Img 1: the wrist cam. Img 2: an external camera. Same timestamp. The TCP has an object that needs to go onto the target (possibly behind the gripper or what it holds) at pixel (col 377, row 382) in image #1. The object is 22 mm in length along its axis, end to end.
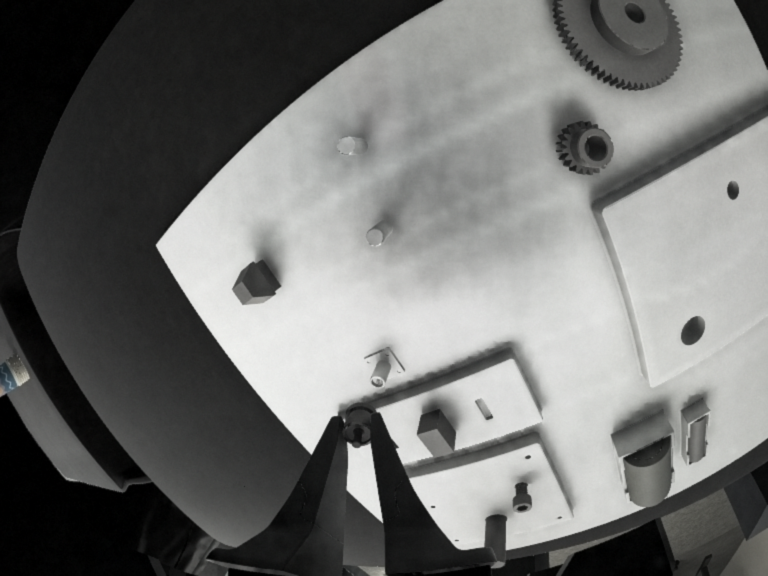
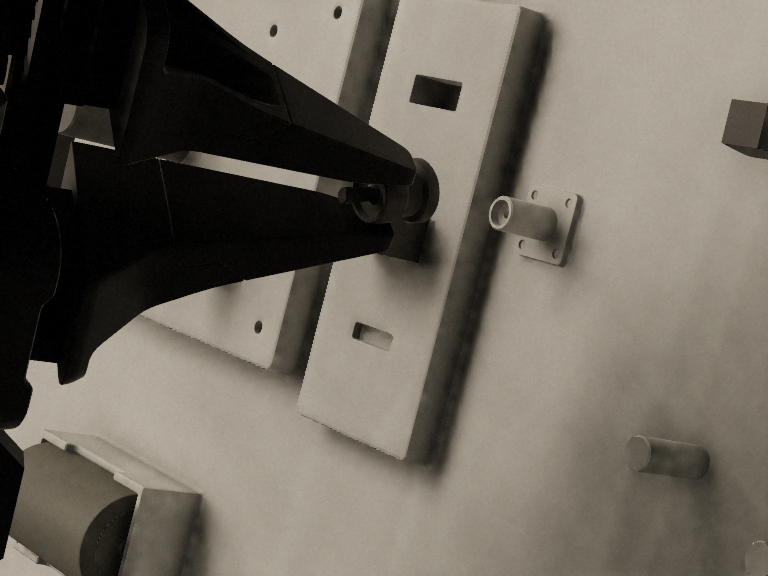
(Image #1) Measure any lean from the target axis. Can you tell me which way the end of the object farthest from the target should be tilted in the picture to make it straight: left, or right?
Left
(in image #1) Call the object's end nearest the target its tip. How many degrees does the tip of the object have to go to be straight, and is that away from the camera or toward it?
12°, toward the camera
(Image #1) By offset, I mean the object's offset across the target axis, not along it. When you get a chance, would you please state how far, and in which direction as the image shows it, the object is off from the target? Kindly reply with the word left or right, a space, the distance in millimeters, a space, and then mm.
left 0.8 mm
